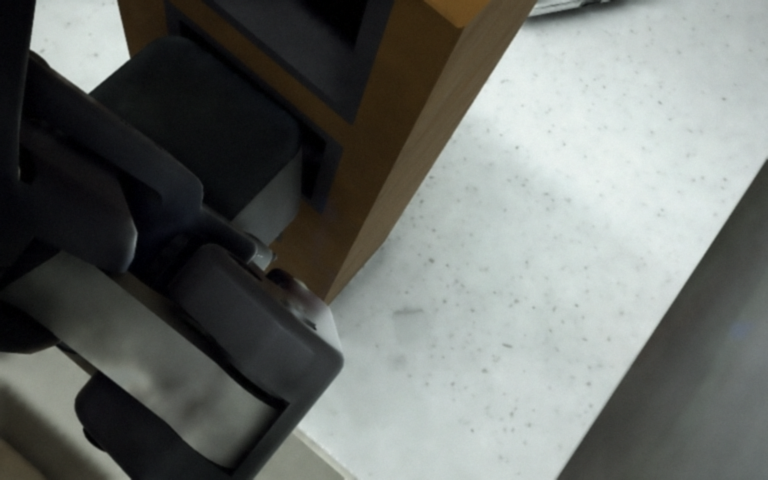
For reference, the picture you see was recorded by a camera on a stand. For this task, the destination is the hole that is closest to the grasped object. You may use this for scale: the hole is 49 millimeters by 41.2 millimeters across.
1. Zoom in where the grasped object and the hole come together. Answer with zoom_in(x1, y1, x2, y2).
zoom_in(20, 0, 400, 380)
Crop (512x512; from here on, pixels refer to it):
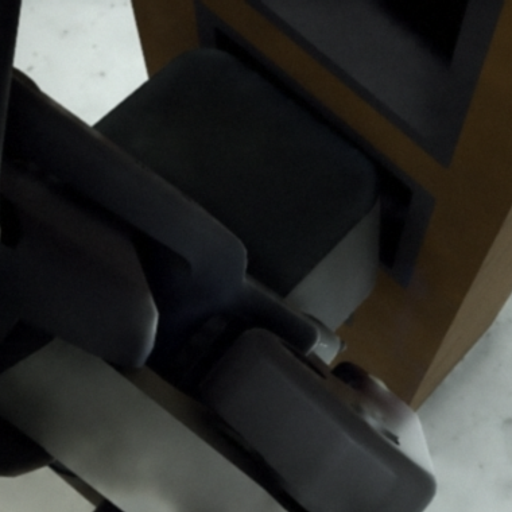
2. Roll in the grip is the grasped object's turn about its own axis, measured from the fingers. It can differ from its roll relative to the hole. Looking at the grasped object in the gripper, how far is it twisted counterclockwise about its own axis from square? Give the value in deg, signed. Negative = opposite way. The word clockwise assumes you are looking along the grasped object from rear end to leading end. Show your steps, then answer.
Across its leading end, its midline runs from (234, 101) to (382, 218)
Square in the fingers, that would run from (234, 100) to (382, 218)
So it's rolled about 1° counterclockwise
So: 1
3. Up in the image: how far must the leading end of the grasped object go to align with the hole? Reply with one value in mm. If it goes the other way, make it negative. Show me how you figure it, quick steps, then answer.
Leading end at (307, 158), hole at (310, 157)
Gap along the axis ≈ 0.8 mm
Pushed straight in, it lands at (310, 156)
Its miss has a component of 1.2 px up in the image
Scale that way ≈ 5.06 px/mm
Offset = 1.2 / 5.06 = 0.2 mm
So: -0.2
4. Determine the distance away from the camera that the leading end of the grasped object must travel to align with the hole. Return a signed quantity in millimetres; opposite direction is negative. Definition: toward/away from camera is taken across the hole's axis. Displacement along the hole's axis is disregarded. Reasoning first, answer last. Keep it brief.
Leading end at (307, 158), hole at (310, 157)
Gap along the axis ≈ 0.8 mm
Pushed straight in, it lands at (310, 156)
Its miss has a component of 0.6 px closer to the camera
Scale that way ≈ 1.73 px/mm
Offset = 0.6 / 1.73 = 0.3 mm
So: 0.3
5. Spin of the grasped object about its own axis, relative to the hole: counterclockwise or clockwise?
counterclockwise
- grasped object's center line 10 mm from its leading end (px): (273, 191)
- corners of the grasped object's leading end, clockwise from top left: (222, 41), (385, 167), (380, 260), (244, 151)
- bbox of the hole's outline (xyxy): [214, 24, 414, 270]
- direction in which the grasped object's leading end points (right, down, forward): [0.62, -0.70, 0.36]
